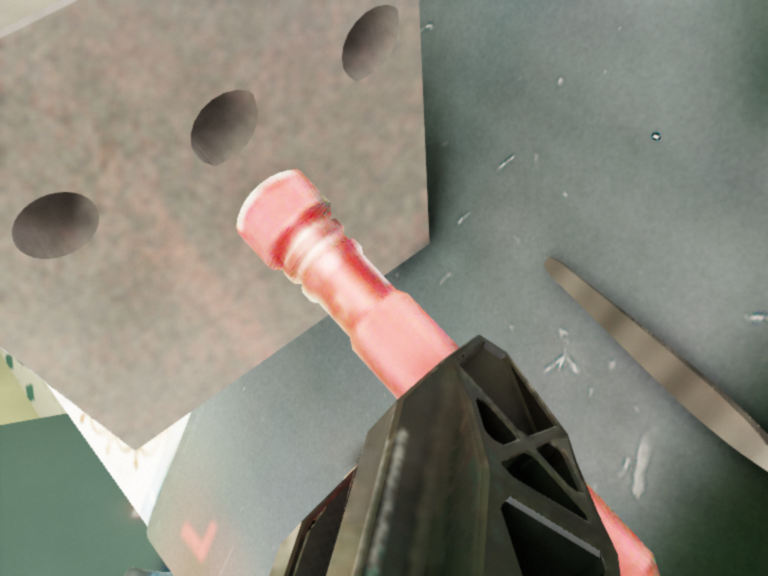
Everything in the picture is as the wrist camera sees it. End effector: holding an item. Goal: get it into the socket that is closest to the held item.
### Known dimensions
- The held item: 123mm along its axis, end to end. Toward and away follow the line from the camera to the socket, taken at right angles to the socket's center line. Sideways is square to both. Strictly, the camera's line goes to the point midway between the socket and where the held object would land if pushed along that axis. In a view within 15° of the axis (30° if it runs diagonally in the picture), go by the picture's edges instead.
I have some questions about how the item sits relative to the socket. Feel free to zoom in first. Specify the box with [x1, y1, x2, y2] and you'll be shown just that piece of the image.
[50, 20, 460, 430]
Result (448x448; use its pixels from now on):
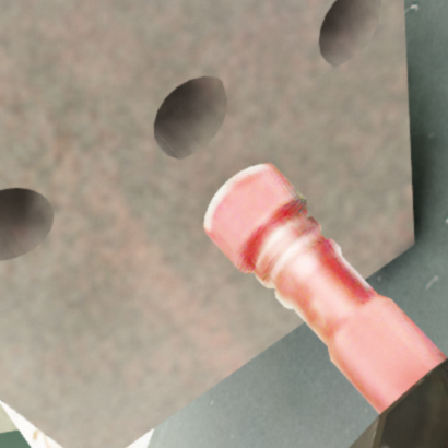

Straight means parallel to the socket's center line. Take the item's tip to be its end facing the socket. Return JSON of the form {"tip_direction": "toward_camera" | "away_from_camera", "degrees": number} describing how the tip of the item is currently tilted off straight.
{"tip_direction": "toward_camera", "degrees": 11}

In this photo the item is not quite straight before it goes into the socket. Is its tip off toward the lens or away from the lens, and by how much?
Toward the lens, 11°

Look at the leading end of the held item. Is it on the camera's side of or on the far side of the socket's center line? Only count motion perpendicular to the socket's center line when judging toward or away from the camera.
camera's side

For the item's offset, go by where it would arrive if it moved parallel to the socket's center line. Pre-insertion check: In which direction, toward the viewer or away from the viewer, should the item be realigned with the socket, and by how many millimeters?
Away from the viewer, 4.3 mm

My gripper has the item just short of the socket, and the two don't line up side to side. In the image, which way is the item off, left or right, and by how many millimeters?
Left, 3.6 mm

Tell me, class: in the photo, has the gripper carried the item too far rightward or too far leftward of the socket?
It has carried it too far leftward.
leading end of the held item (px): (235, 197)
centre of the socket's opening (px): (191, 118)
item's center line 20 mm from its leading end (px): (315, 284)
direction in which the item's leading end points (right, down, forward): [-0.66, -0.70, 0.27]
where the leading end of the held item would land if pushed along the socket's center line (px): (164, 117)
